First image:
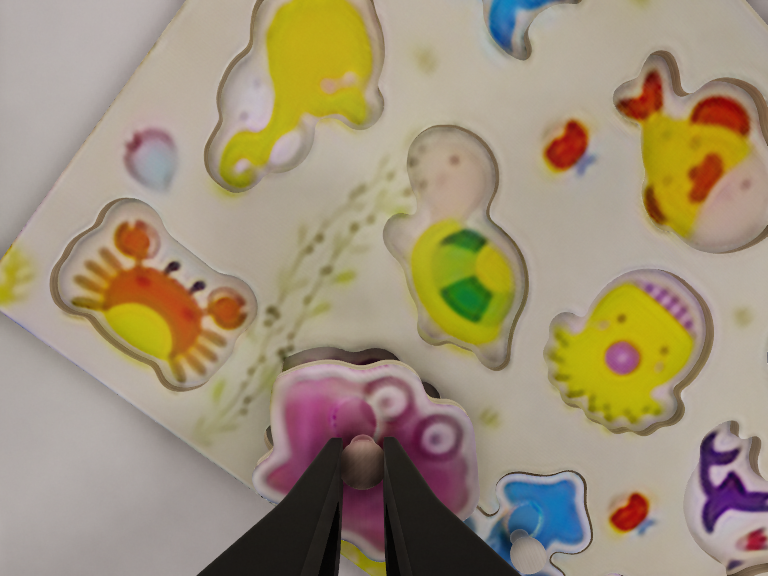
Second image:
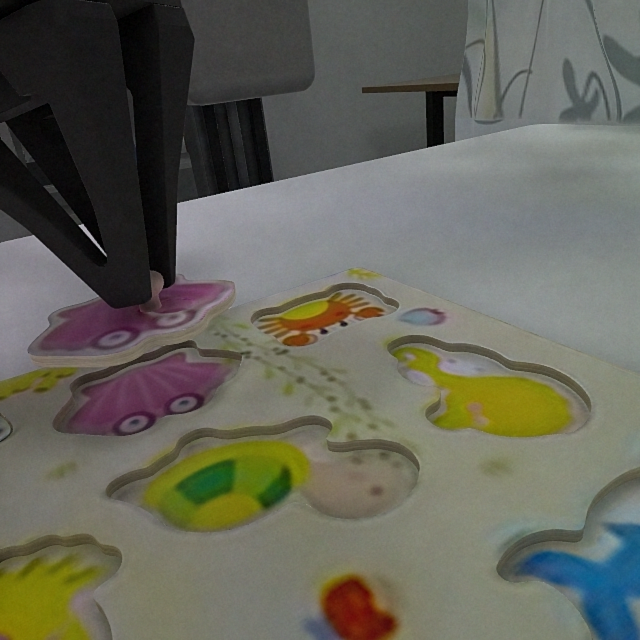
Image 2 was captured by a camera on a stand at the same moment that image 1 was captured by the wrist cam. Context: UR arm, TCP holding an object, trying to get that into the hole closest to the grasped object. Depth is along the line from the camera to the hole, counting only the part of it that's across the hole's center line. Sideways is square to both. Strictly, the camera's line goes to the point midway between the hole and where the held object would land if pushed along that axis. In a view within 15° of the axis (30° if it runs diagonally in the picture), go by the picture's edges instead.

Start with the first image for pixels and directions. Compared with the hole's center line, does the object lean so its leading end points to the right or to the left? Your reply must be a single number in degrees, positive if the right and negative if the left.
0
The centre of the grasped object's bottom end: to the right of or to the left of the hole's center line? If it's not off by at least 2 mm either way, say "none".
Right
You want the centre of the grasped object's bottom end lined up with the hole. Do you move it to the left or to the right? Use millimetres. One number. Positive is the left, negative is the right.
3
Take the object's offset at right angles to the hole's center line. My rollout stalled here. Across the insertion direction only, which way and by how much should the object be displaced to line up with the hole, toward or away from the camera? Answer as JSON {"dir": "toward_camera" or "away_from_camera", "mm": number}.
{"dir": "away_from_camera", "mm": 5}
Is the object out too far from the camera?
No
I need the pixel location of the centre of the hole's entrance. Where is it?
(360, 423)
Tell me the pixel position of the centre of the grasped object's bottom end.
(370, 451)
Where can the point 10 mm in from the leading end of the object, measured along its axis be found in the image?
(371, 472)
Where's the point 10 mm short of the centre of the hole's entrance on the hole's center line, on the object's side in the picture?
(359, 438)
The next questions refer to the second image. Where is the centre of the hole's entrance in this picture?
(152, 384)
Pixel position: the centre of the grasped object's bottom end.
(140, 320)
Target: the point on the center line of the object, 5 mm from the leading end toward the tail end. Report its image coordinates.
(136, 306)
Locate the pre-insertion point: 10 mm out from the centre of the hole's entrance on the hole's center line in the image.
(145, 360)
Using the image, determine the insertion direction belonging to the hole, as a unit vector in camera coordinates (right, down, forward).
[0.11, 0.90, 0.43]
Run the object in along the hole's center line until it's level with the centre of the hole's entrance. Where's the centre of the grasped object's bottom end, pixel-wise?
(160, 390)
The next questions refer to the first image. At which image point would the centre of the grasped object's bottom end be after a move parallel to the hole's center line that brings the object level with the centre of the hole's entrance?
(368, 408)
